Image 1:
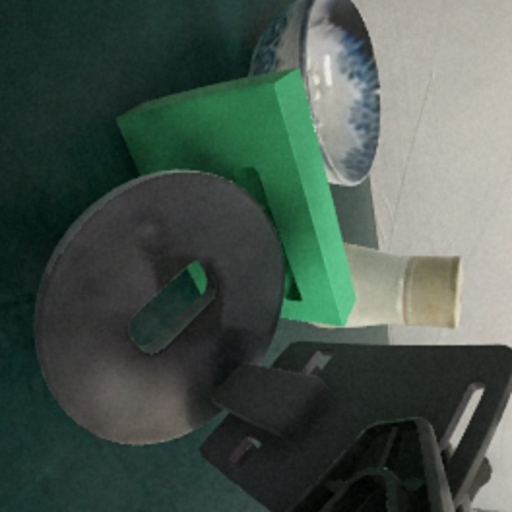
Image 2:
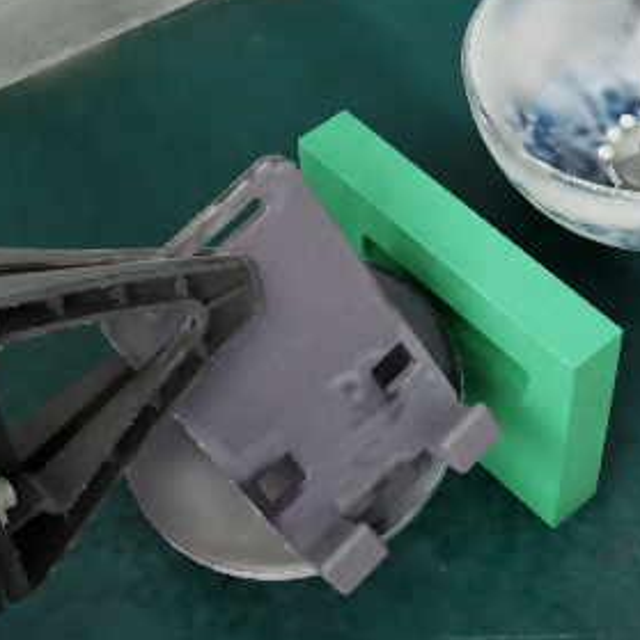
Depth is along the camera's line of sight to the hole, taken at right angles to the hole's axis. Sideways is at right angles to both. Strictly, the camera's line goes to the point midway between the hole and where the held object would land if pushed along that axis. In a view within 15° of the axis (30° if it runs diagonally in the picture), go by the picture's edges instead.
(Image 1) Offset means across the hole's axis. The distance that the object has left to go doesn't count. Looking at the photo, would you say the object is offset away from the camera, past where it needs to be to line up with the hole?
No
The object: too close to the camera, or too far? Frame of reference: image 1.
Too close
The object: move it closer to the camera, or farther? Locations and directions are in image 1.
Farther
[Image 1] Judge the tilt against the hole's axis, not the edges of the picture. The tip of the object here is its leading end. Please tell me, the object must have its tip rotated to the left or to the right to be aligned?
To the left.
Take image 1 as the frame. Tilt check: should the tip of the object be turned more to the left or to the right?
left
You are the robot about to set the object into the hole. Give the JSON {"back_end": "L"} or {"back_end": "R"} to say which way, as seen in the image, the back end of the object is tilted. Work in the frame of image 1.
{"back_end": "L"}
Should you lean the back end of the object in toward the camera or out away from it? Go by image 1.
toward
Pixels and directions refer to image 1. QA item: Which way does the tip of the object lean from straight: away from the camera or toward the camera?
The tip leans 11° toward the camera.
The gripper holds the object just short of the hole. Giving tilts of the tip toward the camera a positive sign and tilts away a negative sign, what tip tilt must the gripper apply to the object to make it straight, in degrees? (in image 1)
-11°
